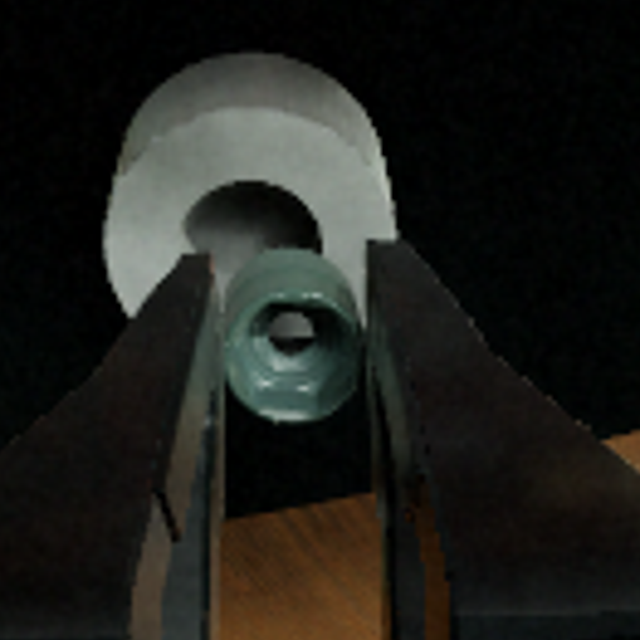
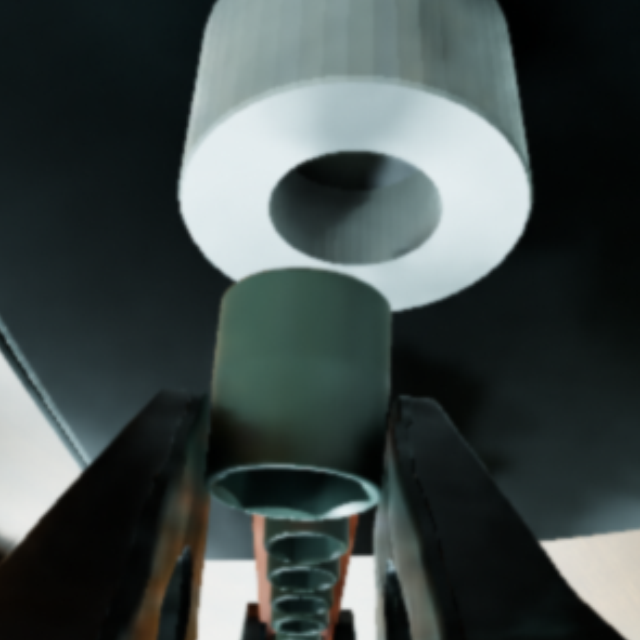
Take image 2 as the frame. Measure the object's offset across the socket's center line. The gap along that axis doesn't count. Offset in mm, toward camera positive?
2 mm

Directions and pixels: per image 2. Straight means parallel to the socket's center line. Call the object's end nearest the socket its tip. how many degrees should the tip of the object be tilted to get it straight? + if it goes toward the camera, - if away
-9°

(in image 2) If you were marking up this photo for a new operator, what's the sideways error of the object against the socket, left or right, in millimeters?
Left, 5 mm

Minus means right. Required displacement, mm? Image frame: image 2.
-5 mm
